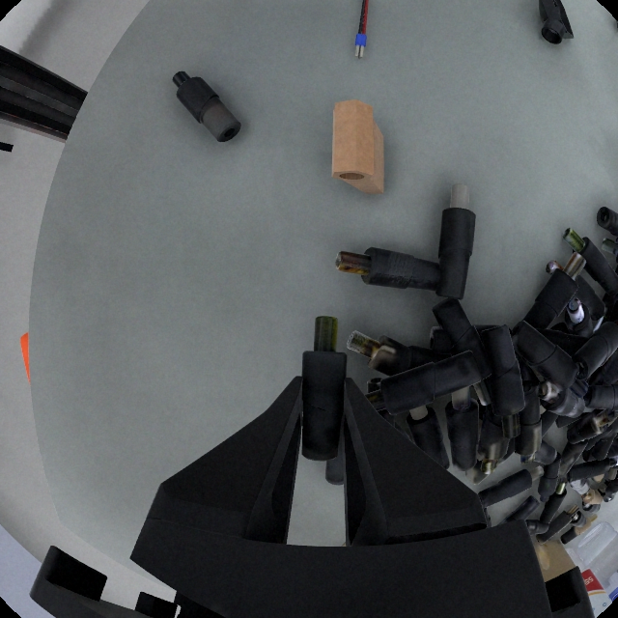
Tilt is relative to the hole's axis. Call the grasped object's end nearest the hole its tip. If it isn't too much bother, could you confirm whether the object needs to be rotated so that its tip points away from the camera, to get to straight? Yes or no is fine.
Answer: No
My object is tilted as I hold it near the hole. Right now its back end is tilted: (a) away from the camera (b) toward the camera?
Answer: b
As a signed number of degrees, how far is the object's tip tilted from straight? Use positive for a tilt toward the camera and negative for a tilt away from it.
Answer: -20°
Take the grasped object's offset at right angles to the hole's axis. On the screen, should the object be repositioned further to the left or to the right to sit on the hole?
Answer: It should be repositioned further to the right.
